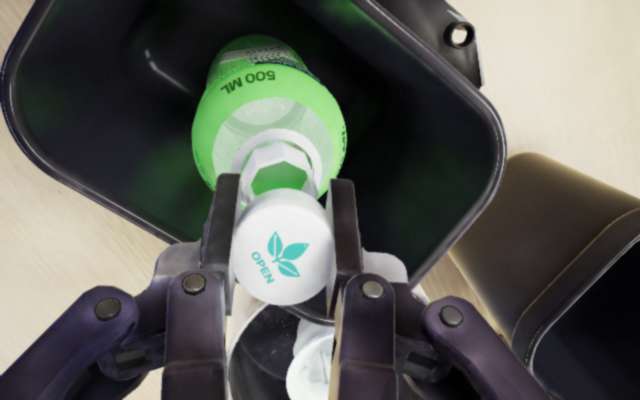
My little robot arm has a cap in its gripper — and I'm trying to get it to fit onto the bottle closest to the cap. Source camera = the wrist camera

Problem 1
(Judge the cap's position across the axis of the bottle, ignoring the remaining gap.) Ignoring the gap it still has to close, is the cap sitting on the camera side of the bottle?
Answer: No

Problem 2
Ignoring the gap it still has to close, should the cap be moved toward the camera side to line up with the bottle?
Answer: Yes

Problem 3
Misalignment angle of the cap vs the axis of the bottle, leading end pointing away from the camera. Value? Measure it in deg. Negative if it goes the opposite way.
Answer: 10

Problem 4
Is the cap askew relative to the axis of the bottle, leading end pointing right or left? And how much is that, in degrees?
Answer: 3° right

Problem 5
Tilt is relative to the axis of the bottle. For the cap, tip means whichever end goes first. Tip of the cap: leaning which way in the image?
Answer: Right
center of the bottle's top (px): (281, 192)
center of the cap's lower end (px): (283, 234)
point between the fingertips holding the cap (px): (284, 197)
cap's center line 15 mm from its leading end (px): (283, 249)
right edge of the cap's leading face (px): (330, 225)
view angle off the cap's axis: 17°
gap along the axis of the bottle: 8 mm
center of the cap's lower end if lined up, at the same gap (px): (283, 202)
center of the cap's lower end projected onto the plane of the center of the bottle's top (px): (281, 223)
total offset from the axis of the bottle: 11 mm
